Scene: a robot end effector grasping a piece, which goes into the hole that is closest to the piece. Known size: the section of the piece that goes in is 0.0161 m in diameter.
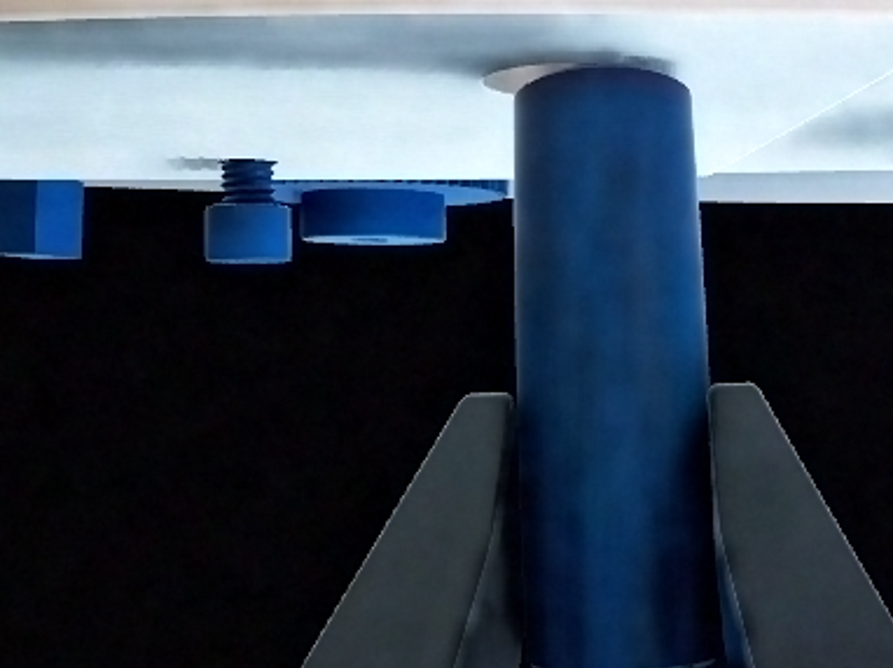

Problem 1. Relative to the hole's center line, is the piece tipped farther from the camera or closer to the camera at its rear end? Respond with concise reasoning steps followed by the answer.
If it were straight, the piece would be seen about 79° from end-on
It's seen about 68° from end-on
Its rear end leans 79 - 68 = 11° closer to the camera, so its leading end points farther from the camera
Answer: Closer

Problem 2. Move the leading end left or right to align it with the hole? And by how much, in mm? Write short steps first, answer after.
Leading end at (602, 96), hole at (571, 82)
Gap along the axis ≈ 2.4 mm
Pushed straight in, it lands at (601, 71)
Its miss has a component of 30.4 px right
Scale that way ≈ 10.76 px/mm
Offset = 30.4 / 10.76 = 2.8 mm
Answer: Left, 2.8 mm

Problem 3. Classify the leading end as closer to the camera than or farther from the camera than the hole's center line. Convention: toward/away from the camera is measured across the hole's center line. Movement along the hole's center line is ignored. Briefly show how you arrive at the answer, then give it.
Leading end at (602, 96), hole at (571, 82)
Gap along the axis ≈ 2.4 mm
Pushed straight in, it lands at (601, 71)
Its miss has a component of 11.1 px closer to the camera
Scale that way ≈ 2.19 px/mm
Offset = 11.1 / 2.19 = 5.1 mm
Answer: Closer
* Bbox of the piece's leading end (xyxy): [513, 61, 691, 127]
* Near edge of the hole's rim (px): (569, 63)
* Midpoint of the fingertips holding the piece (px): (627, 404)
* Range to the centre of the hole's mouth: 10.3 cm
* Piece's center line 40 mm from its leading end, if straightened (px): (613, 540)
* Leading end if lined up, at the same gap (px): (571, 107)
